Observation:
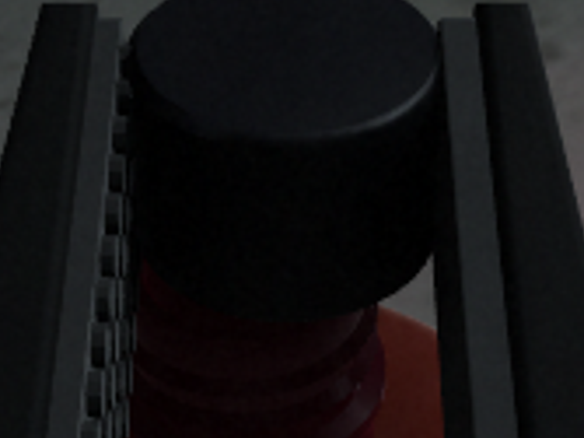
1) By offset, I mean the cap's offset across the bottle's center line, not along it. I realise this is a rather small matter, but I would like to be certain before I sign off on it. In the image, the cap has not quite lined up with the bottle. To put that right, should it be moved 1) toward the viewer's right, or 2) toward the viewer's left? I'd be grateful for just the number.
2
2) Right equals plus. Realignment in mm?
-4.0 mm
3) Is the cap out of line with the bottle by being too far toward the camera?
Yes
